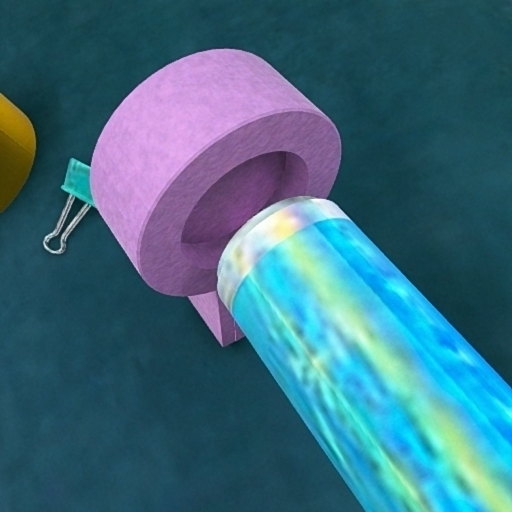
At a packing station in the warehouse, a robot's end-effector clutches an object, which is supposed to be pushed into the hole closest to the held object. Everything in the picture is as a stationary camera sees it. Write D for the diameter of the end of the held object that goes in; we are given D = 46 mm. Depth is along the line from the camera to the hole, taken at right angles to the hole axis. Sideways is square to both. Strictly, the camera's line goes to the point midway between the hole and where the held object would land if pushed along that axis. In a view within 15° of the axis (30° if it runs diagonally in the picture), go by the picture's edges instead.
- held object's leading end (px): [272, 245]
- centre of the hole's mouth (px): [247, 214]
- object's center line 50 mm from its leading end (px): [374, 371]
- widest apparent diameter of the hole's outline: 154 px
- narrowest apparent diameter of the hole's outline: 80 px
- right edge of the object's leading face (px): [323, 203]
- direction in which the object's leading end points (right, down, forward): [-0.53, -0.68, 0.50]
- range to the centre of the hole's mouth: 17.0 cm
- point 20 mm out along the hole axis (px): [283, 256]
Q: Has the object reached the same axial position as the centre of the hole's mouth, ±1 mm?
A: no
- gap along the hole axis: 14.9 mm
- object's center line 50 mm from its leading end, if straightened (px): [379, 370]
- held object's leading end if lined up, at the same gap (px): [274, 245]
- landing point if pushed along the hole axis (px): [246, 214]
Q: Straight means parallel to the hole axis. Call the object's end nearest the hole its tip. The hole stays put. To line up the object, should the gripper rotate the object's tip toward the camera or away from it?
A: Rotate the tip 3° toward the camera.
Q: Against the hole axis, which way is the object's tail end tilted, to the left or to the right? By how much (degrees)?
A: left, 1°
